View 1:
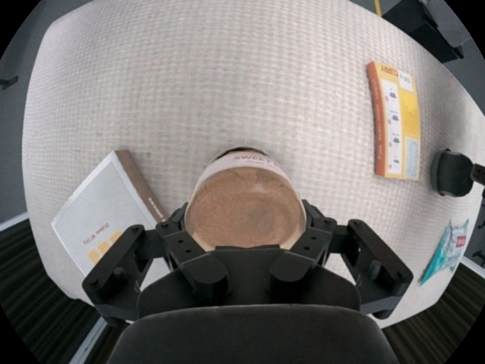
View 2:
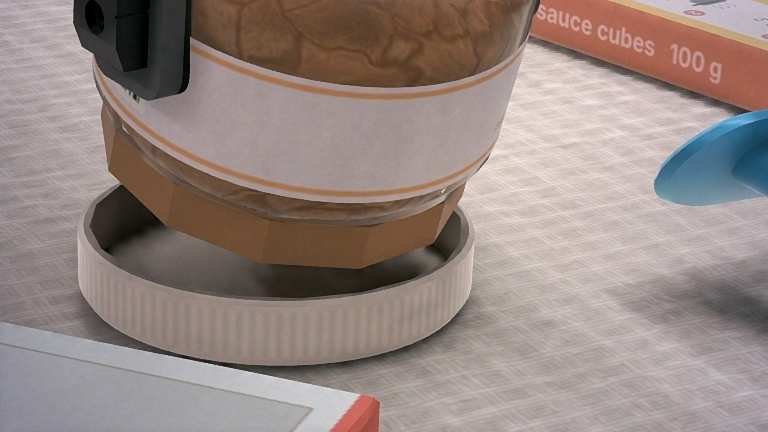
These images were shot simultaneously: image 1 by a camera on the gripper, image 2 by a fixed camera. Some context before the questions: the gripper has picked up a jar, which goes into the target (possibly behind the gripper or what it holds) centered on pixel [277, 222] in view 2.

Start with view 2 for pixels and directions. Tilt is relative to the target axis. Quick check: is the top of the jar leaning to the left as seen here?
No.
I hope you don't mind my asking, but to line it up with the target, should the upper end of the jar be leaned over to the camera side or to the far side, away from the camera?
Far side
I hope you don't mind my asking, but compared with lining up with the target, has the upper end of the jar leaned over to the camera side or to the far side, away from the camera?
Camera side
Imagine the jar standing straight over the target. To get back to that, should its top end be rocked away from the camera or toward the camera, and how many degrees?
Away from the camera, 13.4 degrees.
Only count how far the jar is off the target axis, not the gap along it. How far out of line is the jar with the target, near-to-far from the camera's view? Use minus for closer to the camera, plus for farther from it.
+1 mm
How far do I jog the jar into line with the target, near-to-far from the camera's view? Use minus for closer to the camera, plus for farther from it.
-1 mm
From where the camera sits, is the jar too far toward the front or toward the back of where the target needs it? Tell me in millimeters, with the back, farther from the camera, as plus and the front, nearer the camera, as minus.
+1 mm
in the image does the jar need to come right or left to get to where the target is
left
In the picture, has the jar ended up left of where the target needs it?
No
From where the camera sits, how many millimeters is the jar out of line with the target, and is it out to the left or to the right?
1 mm, to the right
